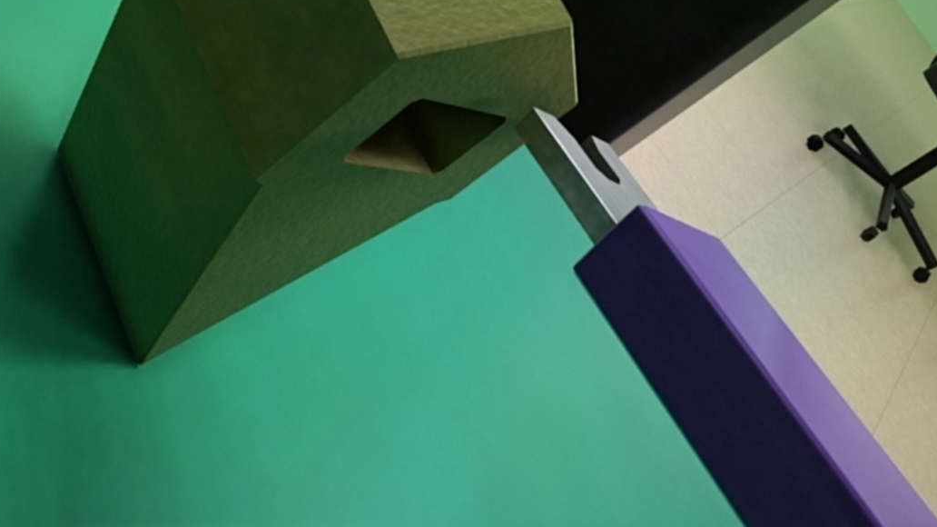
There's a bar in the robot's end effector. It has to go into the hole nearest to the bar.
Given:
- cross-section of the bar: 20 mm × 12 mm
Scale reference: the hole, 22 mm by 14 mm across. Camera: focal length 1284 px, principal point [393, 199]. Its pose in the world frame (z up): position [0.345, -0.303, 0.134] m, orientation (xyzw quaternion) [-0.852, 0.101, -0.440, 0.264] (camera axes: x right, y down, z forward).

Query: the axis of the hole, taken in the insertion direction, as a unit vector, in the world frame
[0.00, 1.00, 0.00]
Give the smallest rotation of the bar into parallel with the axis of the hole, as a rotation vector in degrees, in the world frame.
[11, 0, 11]
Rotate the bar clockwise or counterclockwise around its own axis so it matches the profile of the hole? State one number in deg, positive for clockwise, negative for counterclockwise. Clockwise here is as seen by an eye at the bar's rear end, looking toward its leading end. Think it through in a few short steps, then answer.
Across its leading end, its midline runs from [551, 146] to [572, 125]
Matched to the hole, that would run from [551, 146] to [572, 124]
So it's rolled about 1° clockwise
Answer: -1
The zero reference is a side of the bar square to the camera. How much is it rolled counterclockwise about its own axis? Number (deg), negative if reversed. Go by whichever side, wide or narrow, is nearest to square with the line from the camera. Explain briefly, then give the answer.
Across its leading end, its midline runs from [551, 146] to [572, 125]
Square to the camera, that would run from [549, 144] to [574, 126]
So it's rolled about 17° counterclockwise
Answer: 17
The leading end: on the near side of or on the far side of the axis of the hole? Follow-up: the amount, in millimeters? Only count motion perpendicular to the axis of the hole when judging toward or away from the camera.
Far side, 6.5 mm
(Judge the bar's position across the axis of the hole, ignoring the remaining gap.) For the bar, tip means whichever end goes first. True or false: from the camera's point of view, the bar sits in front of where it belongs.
False
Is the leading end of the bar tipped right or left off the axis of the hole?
Left
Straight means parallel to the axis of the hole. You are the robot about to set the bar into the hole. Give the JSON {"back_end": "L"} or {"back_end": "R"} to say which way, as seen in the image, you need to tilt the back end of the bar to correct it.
{"back_end": "L"}
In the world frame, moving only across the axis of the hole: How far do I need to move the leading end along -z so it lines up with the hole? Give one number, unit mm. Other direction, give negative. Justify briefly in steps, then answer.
Move right ≈ -15.7 mm, along [0.42, 0.00, 0.91]
Move to the far side ≈ -6.5 mm, along [0.91, 0.00, -0.42]
z: -15.7 × 0.91 + -6.5 × -0.42 = -11.6 mm
Answer: 11.6
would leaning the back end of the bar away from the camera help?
yes
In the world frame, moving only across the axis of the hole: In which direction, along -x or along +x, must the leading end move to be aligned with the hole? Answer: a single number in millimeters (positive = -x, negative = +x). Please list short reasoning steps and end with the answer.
Move right ≈ -15.7 mm, along [0.42, 0.00, 0.91]
Move to the far side ≈ -6.5 mm, along [0.91, 0.00, -0.42]
x: -15.7 × 0.42 + -6.5 × 0.91 = -12.5 mm
Answer: 12.5
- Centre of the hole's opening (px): [427, 139]
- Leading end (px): [561, 135]
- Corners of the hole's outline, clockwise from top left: [338, 161], [417, 97], [511, 118], [436, 175]
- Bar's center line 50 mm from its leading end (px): [783, 441]
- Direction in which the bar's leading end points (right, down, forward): [-0.41, -0.70, 0.59]
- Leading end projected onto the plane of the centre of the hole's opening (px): [542, 99]
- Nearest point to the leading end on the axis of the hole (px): [446, 176]
